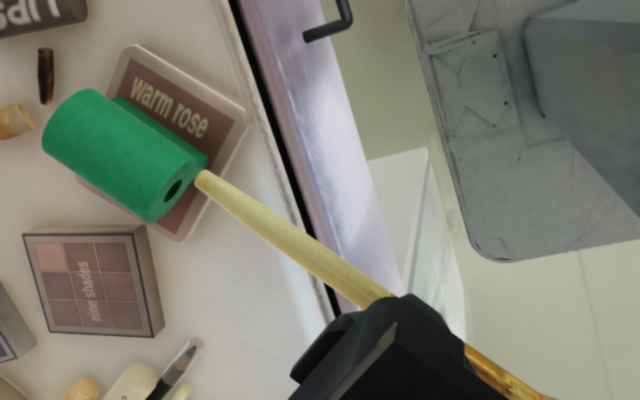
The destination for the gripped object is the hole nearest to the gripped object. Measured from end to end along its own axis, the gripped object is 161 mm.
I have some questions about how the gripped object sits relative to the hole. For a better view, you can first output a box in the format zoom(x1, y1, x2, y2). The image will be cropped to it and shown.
zoom(150, 80, 330, 260)
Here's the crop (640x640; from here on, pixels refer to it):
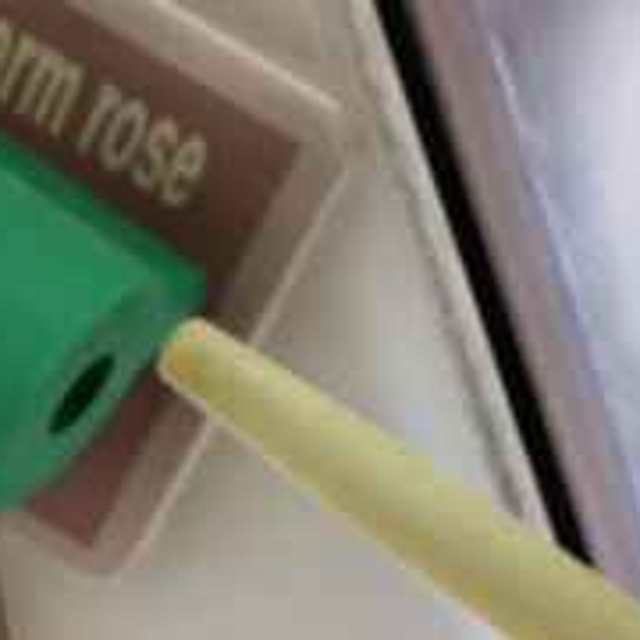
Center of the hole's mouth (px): [82, 394]
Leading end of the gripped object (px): [172, 341]
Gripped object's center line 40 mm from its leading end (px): [501, 564]
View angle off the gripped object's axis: 77°
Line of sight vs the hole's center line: 76°
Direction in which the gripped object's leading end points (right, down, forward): [-0.83, -0.56, 0.00]
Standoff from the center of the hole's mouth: 0.005 m
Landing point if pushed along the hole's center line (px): [128, 311]

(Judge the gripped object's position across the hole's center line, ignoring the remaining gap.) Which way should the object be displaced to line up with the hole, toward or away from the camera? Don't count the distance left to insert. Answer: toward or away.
away

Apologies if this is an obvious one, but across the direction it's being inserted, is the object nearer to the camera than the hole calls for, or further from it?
nearer

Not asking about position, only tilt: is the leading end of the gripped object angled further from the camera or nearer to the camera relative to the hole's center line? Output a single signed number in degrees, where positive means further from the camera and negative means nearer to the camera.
0

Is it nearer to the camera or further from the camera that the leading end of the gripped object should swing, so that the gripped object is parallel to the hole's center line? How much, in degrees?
0°
